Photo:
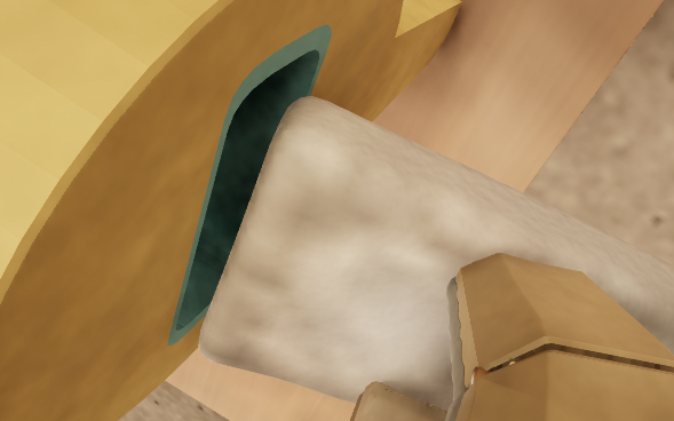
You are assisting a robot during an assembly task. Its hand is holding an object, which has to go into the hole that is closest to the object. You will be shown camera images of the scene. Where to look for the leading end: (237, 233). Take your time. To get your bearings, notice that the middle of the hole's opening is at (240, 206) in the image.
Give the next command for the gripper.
Tilt the object's back end 14 deg down in the image and 13 deg toward the camera, pivoting on its leading end. Twist it 4 deg counterclockwise, as seen from its back end. Move the object 5.2 mm up in the image. Then guide it straight in.
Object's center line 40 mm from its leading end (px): (407, 294)
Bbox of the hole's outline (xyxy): [169, 39, 328, 342]
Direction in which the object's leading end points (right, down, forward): [-0.88, -0.36, -0.32]
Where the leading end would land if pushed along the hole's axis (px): (225, 226)
